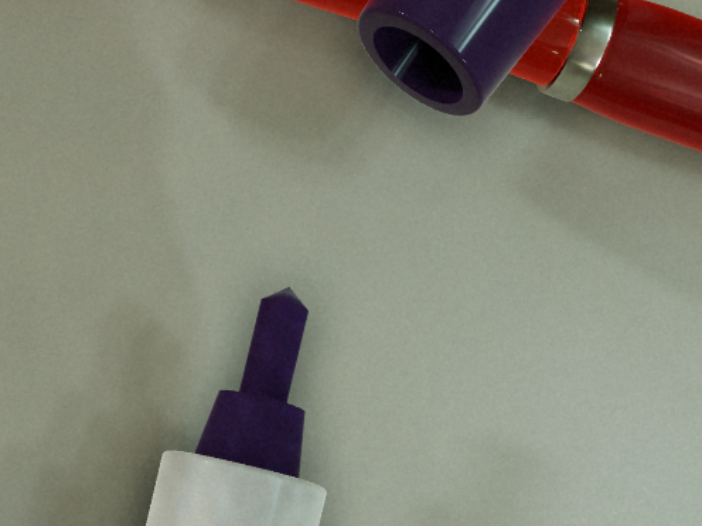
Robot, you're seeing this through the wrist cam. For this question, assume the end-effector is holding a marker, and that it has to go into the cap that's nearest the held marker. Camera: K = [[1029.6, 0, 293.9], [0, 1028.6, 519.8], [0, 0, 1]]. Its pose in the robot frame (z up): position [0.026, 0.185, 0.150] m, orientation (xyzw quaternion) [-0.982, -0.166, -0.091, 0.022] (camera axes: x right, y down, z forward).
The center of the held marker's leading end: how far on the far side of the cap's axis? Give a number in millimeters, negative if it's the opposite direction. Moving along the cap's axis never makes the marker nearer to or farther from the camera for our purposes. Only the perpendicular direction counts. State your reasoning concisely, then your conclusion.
Leading end at [289, 286], cap at [417, 66]
Gap along the axis ≈ 27.0 mm
Pushed straight in, it lands at [440, 67]
Its miss has a component of 13.2 px closer to the camera
Scale that way ≈ 4.23 px/mm
Offset = 13.2 / 4.23 = 3.1 mm
Answer: -3.1
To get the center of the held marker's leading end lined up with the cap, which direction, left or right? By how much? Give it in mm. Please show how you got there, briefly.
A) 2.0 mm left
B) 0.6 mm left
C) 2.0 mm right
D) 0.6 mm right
Leading end at [289, 286], cap at [417, 66]
Gap along the axis ≈ 27.0 mm
Pushed straight in, it lands at [440, 67]
Its miss has a component of 19.3 px right
Scale that way ≈ 9.86 px/mm
Offset = 19.3 / 9.86 = 2.0 mm
Answer: A
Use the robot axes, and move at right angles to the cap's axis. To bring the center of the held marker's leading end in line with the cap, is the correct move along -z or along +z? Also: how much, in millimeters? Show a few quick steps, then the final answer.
Move right ≈ -2.0 mm, along [0.97, -0.26, 0.01]
Move farther from the camera ≈ 3.1 mm, along [0.03, 0.11, -0.99]
z: -2.0 × 0.01 + 3.1 × -0.99 = -3.1 mm
Answer: -z, 3.1 mm
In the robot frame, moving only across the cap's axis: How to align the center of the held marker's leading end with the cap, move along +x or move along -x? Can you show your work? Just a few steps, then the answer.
Move right ≈ -2.0 mm, along [0.97, -0.26, 0.01]
Move farther from the camera ≈ 3.1 mm, along [0.03, 0.11, -0.99]
x: -2.0 × 0.97 + 3.1 × 0.03 = -1.8 mm
Answer: -x
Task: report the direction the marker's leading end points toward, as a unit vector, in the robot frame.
[-0.11, 0.99, 0.04]
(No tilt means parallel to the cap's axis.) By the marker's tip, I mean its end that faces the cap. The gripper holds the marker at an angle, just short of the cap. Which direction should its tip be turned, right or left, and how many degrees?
Right, 21 degrees
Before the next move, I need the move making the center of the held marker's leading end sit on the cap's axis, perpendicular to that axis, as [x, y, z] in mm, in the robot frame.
[-1.8, 0.8, -3.1]
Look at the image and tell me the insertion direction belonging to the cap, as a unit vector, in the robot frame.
[0.26, 0.96, 0.11]
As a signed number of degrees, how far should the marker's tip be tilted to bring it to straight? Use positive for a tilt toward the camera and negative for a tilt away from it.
+4°
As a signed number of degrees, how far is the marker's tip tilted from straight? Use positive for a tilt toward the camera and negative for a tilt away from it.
-4°
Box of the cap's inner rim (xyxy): [373, 26, 462, 103]
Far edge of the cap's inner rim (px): [405, 84]
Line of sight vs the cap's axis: 67°
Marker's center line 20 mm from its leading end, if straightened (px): [177, 449]
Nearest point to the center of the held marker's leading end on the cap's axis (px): [270, 279]
